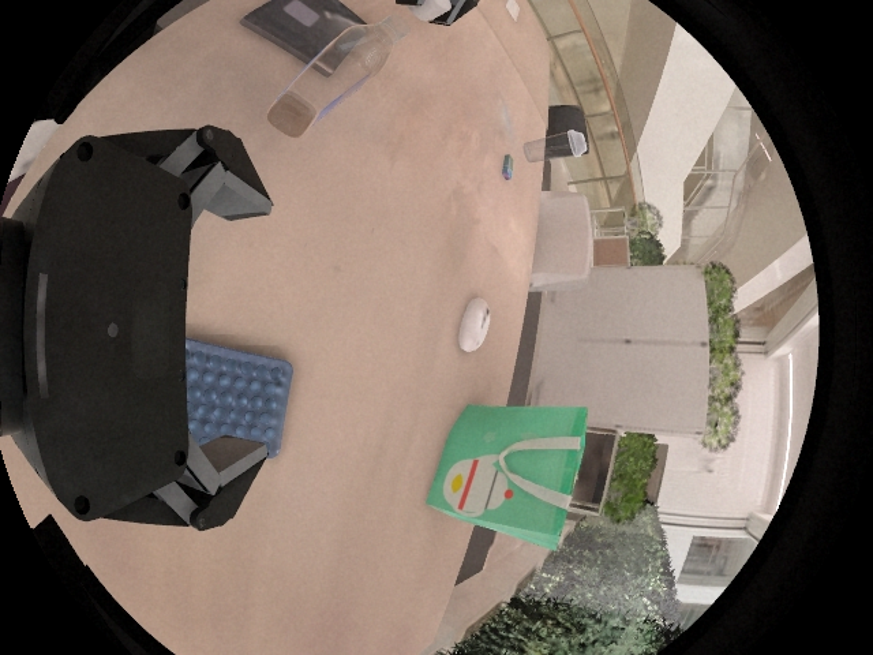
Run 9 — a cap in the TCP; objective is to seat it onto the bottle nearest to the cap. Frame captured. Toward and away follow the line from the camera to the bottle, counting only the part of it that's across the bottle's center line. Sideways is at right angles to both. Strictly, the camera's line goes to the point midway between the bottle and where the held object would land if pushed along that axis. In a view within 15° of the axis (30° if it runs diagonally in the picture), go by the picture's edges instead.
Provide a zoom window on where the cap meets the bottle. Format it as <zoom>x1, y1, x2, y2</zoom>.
<zoom>340, 0, 480, 140</zoom>
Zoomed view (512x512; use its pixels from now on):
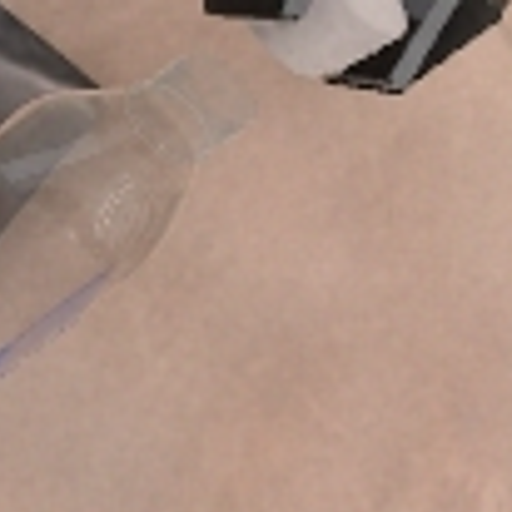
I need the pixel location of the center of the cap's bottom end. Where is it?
(282, 32)
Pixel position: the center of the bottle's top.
(216, 91)
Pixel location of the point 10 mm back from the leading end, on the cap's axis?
(316, 12)
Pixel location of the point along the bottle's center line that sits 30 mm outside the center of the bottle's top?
(311, 32)
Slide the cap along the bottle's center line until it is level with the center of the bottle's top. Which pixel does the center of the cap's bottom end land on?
(206, 81)
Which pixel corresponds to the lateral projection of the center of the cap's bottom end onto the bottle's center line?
(293, 43)
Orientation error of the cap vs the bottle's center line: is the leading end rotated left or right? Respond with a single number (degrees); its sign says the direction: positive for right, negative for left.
0
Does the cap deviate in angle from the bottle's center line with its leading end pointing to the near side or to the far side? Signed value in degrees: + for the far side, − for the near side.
0
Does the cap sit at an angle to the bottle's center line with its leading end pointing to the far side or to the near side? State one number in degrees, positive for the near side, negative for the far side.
0
